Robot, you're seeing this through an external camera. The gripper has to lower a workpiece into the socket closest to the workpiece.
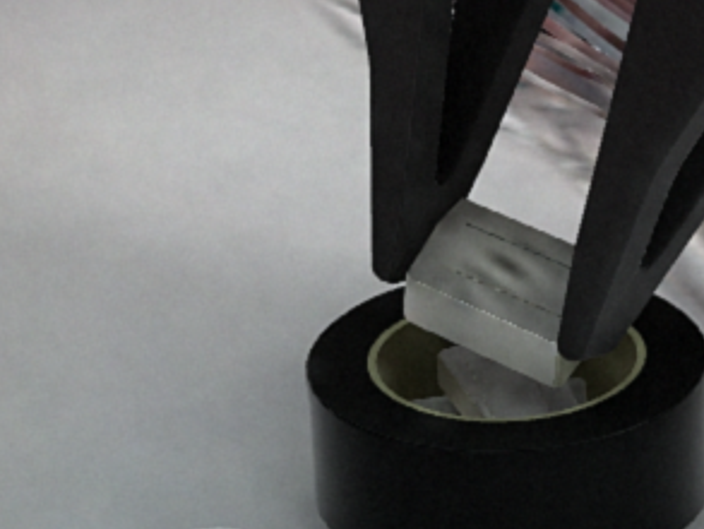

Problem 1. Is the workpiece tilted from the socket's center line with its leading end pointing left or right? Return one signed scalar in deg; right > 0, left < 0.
-6

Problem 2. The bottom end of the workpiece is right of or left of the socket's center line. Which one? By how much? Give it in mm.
0.0 mm

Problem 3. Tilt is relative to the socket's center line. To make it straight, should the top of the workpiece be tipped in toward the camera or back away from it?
It should be tipped 14 degrees back away from the camera.

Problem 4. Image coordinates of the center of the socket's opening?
[506, 355]

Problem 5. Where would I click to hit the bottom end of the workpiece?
[504, 314]

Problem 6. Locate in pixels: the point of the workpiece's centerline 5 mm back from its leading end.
[506, 287]

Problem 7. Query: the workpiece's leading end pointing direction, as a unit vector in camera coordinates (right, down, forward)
[-0.03, 0.78, 0.62]

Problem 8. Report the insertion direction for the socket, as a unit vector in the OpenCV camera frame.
[0.07, 0.91, 0.41]

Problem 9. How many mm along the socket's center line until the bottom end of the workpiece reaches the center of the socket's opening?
6.8 mm

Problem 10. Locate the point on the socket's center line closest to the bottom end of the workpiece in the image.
[504, 312]

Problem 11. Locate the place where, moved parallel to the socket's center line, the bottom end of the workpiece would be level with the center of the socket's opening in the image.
[506, 357]
